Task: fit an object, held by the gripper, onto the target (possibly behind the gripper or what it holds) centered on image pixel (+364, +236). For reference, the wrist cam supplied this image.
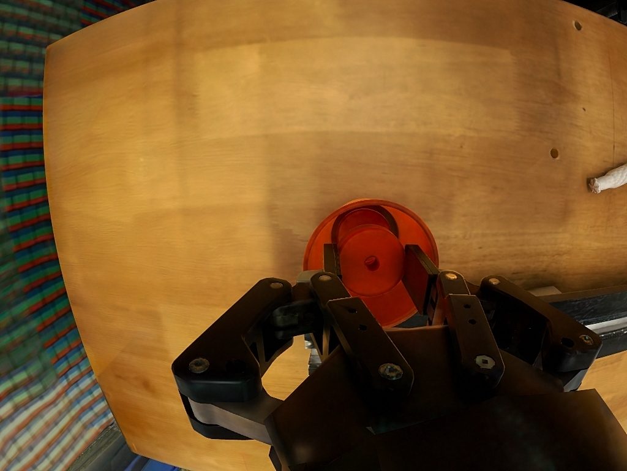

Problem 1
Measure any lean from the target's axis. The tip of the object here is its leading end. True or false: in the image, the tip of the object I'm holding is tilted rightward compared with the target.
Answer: False
